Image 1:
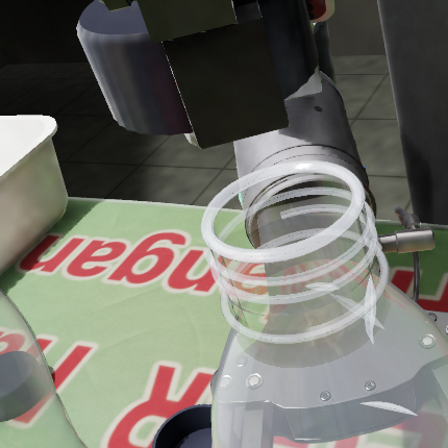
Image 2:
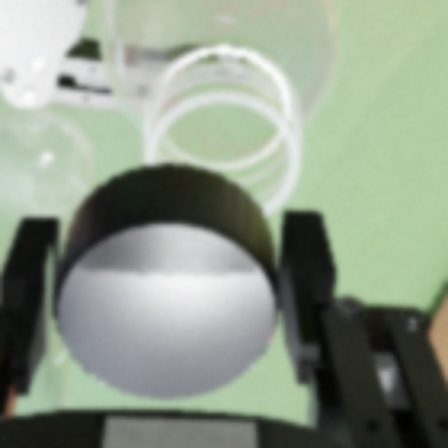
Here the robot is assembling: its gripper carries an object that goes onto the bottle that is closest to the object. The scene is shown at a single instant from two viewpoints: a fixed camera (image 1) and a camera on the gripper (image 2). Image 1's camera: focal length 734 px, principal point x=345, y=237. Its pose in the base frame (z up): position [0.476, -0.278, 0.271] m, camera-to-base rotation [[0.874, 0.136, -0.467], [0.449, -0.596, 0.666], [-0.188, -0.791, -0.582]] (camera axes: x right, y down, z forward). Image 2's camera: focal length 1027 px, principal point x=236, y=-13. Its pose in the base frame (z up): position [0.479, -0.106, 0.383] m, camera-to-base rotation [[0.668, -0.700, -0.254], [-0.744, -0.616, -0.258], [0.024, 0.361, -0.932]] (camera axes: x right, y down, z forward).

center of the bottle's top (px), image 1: x=280, y=202
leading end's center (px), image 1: x=215, y=80
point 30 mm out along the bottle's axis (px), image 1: x=239, y=62
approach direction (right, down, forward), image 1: [0.19, 0.79, 0.58]
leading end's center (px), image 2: x=170, y=253
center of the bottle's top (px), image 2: x=222, y=164
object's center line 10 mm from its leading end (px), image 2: x=168, y=287
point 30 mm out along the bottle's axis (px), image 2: x=224, y=249
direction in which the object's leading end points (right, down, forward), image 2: [-0.03, -0.37, 0.93]
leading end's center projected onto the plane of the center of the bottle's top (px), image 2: x=174, y=186
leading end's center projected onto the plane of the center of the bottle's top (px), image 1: x=248, y=185
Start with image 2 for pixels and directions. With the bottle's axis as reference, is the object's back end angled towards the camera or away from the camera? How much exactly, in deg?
1 degree away
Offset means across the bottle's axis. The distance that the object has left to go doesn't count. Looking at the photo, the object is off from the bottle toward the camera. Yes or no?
No
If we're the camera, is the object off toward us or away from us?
away from us
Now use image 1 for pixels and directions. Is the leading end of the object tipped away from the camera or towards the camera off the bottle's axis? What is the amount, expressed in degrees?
0 degrees
